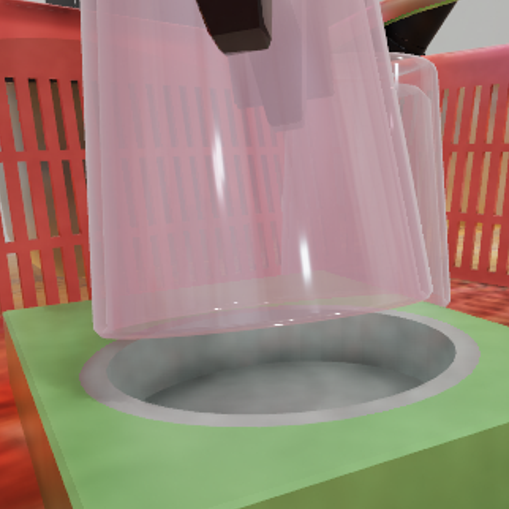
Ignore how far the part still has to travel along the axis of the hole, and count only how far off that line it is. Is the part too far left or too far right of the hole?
left
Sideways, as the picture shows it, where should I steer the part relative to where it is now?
Further right
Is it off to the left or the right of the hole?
left
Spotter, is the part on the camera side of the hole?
Yes
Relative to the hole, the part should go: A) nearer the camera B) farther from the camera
B
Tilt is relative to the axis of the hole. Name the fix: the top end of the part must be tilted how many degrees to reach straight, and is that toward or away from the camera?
10.8 degrees toward the camera
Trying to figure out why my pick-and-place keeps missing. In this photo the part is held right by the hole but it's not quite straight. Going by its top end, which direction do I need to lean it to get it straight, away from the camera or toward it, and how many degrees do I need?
Toward the camera, 10.8°
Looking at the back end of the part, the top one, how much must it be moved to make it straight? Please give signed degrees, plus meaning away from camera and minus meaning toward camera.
-10.8°
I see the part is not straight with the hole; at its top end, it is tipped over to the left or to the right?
It is tipped to the left.
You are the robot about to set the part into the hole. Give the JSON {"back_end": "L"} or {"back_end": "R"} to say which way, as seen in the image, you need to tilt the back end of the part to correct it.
{"back_end": "R"}
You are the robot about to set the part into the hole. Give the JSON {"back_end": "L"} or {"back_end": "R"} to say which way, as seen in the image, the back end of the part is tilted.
{"back_end": "L"}
